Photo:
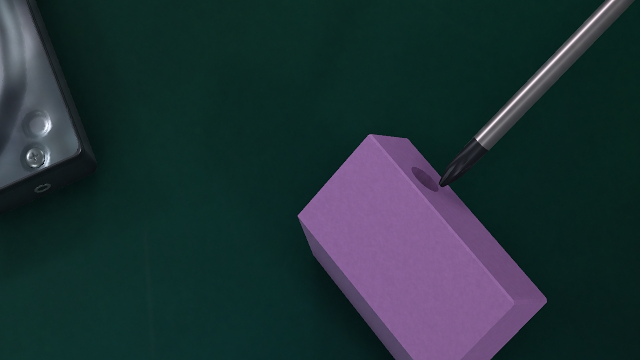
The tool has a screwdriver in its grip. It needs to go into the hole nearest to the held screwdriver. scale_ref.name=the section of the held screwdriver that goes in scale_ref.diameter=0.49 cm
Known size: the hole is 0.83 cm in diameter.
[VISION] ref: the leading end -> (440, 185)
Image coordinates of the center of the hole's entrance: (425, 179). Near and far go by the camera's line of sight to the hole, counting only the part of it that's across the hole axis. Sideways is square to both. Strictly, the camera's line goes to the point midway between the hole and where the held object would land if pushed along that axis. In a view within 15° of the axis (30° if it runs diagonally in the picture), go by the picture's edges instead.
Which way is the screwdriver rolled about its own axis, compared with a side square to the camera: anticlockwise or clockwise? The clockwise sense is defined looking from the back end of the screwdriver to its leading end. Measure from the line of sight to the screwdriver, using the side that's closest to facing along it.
Clockwise
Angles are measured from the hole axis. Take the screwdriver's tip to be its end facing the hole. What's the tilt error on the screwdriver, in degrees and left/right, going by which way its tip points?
2.1° left
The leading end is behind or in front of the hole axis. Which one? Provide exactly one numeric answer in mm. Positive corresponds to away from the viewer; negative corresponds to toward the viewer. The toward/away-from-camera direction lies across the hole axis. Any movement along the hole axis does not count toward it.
1.7
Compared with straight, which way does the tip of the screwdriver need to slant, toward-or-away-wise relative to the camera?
Away from the camera
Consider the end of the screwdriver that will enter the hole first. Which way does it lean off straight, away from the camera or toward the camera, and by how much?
Toward the camera, 7.1°
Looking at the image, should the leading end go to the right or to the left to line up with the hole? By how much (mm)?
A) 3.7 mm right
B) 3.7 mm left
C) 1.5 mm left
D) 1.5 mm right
B
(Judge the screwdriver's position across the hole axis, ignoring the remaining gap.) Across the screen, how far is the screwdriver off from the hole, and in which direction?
3.7 mm to the right
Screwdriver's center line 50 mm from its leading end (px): (592, 31)
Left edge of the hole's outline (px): (411, 167)
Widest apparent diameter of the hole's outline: 35 px
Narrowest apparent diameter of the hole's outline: 11 px
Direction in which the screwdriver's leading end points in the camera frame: [-0.67, 0.70, 0.24]
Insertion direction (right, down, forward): [-0.62, 0.70, 0.35]
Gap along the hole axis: 0.9 mm
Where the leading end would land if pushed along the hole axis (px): (438, 188)
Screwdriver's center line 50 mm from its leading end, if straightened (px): (584, 28)
